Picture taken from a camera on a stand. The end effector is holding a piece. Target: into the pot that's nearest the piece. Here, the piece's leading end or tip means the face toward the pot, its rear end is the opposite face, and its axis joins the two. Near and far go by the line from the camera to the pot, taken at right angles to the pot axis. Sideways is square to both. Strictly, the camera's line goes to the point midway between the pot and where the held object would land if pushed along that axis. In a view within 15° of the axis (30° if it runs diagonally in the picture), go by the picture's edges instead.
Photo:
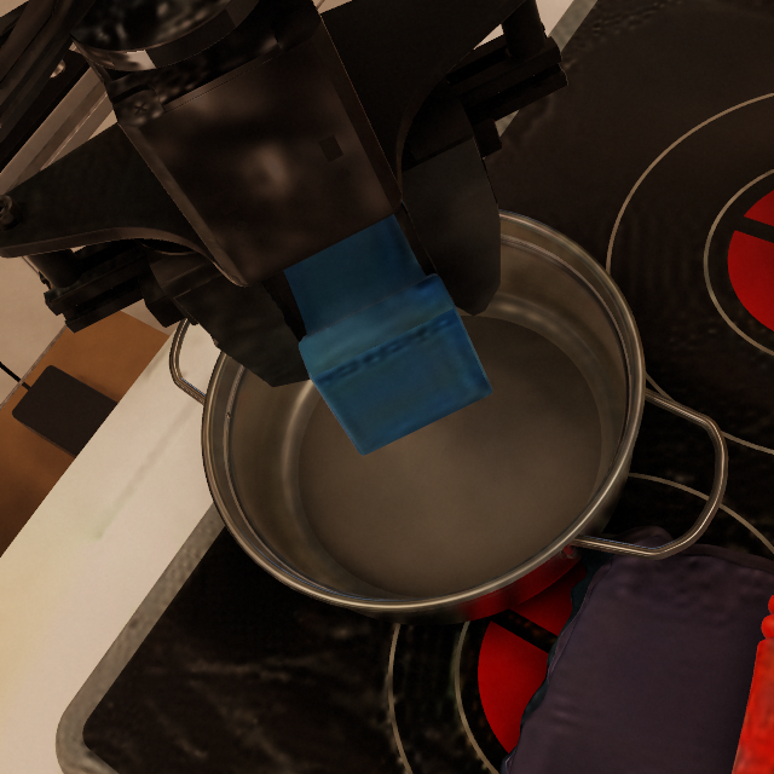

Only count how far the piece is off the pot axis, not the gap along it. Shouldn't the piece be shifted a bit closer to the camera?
Yes

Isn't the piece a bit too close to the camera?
No

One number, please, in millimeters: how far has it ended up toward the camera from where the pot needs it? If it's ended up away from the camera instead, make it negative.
-10.1 mm

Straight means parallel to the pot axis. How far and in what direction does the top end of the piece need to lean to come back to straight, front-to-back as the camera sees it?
6.4° toward the camera
